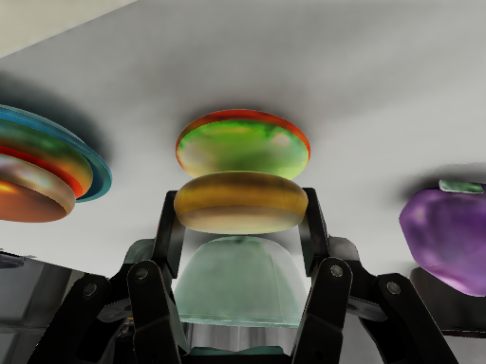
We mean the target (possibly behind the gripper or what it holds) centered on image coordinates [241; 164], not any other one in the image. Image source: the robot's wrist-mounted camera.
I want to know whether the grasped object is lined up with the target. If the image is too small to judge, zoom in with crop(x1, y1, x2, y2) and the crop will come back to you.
crop(70, 10, 340, 280)
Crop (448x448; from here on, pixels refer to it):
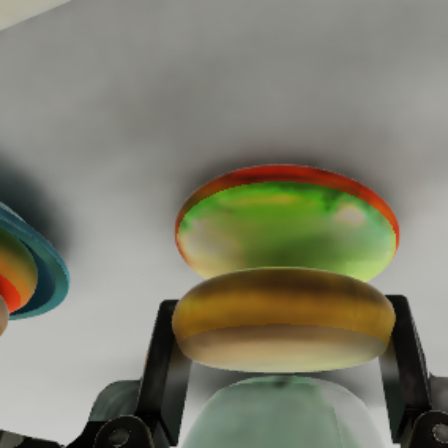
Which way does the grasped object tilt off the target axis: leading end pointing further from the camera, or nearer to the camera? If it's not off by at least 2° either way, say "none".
Nearer
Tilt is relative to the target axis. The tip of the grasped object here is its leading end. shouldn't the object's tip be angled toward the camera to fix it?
no
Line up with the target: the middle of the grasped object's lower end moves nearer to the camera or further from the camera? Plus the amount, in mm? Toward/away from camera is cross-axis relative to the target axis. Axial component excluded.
5.0 mm further
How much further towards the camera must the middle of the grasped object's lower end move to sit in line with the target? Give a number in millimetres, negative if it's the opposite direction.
-5.0
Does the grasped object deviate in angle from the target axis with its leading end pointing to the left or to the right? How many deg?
1° left
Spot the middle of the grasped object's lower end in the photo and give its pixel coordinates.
(286, 297)
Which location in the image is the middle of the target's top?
(284, 255)
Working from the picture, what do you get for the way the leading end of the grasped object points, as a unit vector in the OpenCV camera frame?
[0.01, -0.93, 0.36]
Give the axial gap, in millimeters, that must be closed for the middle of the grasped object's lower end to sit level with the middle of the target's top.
18.3 mm
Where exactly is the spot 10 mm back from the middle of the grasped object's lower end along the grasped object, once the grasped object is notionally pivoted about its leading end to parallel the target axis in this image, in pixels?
(284, 326)
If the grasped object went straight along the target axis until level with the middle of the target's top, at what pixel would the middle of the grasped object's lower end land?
(287, 247)
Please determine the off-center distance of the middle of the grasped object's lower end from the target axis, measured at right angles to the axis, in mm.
5.1
